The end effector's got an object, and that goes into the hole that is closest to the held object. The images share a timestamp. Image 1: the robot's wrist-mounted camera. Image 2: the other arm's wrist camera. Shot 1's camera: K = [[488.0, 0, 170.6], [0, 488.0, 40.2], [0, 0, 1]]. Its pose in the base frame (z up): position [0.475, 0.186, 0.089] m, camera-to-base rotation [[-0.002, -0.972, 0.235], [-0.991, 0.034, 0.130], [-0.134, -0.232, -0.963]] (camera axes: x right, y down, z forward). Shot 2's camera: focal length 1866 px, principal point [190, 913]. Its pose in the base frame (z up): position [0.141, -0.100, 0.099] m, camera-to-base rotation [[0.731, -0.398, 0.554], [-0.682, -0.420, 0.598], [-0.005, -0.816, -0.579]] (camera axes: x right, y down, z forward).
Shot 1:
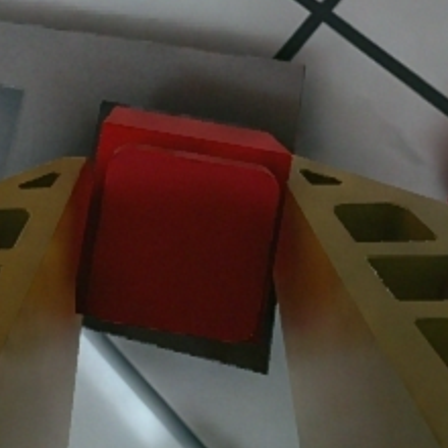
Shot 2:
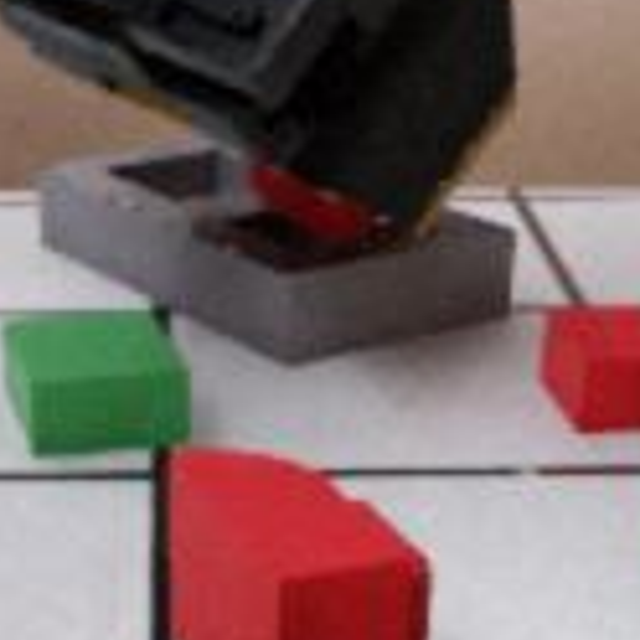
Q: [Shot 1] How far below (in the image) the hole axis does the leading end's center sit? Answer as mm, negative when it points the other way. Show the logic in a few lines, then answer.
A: Leading end at [178, 196], hole at [164, 196]
Gap along the axis ≈ 7.9 mm
Pushed straight in, it lands at [183, 193]
Its miss has a component of 3.3 px up in the image
Scale that way ≈ 4.81 px/mm
Offset = 3.3 / 4.81 = 0.7 mm
Answer: -0.7

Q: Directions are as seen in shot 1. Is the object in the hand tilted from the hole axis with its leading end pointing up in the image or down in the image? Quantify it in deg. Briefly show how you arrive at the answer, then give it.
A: Leading end at [178, 196]
20 mm back along its center line: [181, 236]
If it were straight, that would be at [164, 205]
The difference has a component of 31.0 px down in the image
At about 6.55 px/mm, that's 31.0 / 6.55 = 4.7 mm
Its tail end leans asin(4.7 / 20) = 14° that way, so its leading end points up in the image
Answer: Up, 14°

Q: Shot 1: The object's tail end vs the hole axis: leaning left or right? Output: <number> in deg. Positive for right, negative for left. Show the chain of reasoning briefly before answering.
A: Leading end at [178, 196]
20 mm back along its center line: [181, 236]
If it were straight, that would be at [164, 205]
The difference has a component of 17.2 px right
At about 6.14 px/mm, that's 17.2 / 6.14 = 2.8 mm
Its tail end leans asin(2.8 / 20) = 8° that way, so its leading end points left
Answer: 8
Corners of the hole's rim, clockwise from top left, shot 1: [101, 99], [260, 127], [235, 307], [66, 267]
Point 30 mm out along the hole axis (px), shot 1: [136, 211]
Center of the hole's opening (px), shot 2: [329, 225]
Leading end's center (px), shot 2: [345, 192]
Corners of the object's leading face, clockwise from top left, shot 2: [249, 189], [361, 142], [444, 196], [329, 246]
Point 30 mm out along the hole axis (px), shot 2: [334, 86]
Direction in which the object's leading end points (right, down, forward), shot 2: [0.08, 0.63, 0.77]
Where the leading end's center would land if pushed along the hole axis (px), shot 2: [344, 228]
